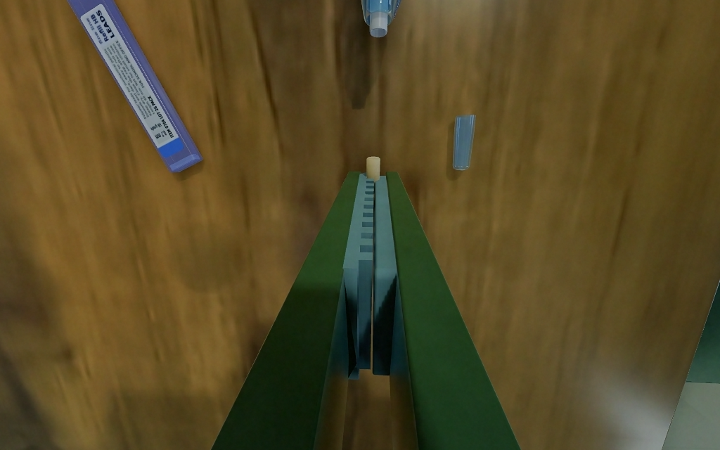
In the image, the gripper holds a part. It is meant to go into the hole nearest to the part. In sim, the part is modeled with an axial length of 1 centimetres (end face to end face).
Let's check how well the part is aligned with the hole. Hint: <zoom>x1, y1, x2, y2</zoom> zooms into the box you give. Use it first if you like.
<zoom>270, 0, 490, 220</zoom>
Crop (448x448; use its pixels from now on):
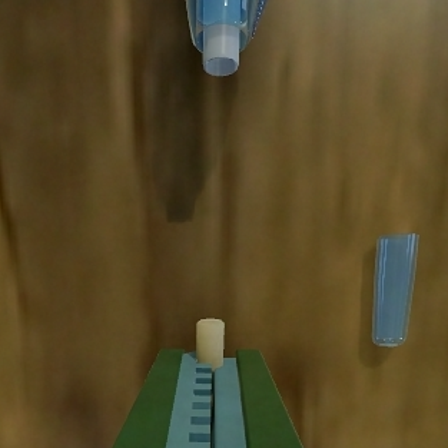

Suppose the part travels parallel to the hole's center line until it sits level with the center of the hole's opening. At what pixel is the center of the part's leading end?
[213, 70]

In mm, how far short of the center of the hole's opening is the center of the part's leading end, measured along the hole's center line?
30 mm

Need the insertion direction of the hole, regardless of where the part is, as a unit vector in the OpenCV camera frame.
[0.01, -0.99, -0.15]

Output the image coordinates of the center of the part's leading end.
[210, 321]

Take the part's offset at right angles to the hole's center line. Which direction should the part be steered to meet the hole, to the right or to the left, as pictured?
It should be steered to the right.

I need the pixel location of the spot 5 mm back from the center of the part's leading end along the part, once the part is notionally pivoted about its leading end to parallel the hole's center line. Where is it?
[209, 360]

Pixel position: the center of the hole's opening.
[220, 66]

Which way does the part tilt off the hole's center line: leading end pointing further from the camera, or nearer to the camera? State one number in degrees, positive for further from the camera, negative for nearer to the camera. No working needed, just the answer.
-19

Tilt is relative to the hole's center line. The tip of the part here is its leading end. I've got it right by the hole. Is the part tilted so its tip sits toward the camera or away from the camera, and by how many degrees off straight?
Tip toward the camera, 19°

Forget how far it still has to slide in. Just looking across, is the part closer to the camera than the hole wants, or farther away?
farther away

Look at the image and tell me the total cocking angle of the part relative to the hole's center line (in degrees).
19 degrees

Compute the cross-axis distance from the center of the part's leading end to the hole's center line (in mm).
1 mm
